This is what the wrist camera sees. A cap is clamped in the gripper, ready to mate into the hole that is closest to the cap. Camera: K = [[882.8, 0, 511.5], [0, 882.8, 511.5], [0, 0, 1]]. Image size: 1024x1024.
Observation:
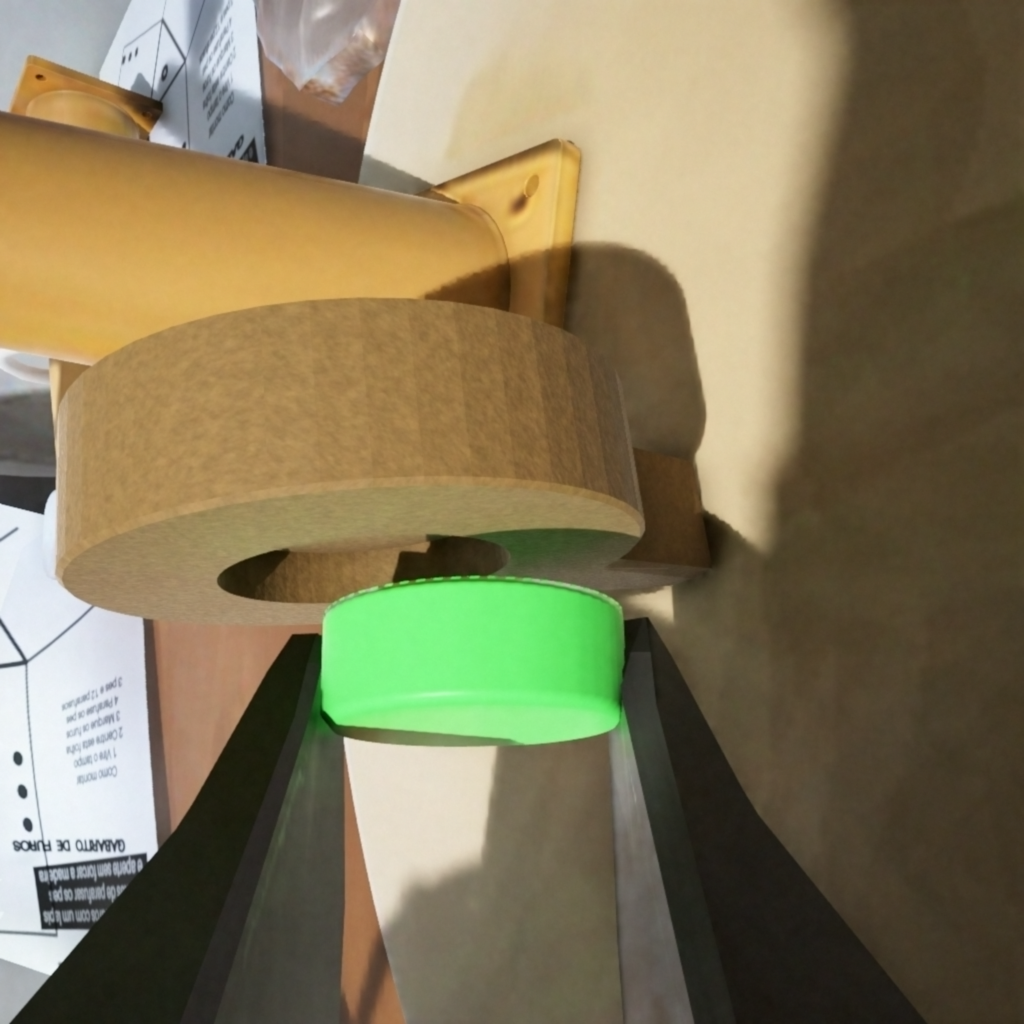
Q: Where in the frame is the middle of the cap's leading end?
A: (474, 620)

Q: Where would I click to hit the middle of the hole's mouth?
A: (368, 573)

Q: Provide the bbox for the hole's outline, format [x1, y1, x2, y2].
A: [216, 534, 510, 603]

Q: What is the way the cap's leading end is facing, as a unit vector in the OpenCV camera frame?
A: [-0.02, -0.93, 0.37]

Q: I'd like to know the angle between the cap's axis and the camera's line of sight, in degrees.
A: 75°

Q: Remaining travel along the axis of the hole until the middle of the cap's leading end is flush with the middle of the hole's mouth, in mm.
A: 8.2 mm

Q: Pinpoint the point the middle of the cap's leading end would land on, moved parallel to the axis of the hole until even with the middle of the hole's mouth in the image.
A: (466, 550)

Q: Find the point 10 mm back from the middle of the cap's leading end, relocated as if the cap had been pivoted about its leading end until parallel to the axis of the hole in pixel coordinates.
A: (484, 711)

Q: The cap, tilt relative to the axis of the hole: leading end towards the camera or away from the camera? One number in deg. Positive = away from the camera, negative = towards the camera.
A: 5

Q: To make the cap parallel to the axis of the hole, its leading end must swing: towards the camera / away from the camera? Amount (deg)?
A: Towards, 5°

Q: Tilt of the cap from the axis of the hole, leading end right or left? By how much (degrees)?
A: Right, 6°

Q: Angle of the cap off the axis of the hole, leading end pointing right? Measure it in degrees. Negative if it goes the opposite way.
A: 6

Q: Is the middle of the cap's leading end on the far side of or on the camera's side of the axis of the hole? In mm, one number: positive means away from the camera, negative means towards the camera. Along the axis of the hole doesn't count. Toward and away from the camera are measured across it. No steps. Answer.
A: -6.7

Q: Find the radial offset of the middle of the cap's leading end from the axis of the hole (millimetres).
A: 13.5 mm
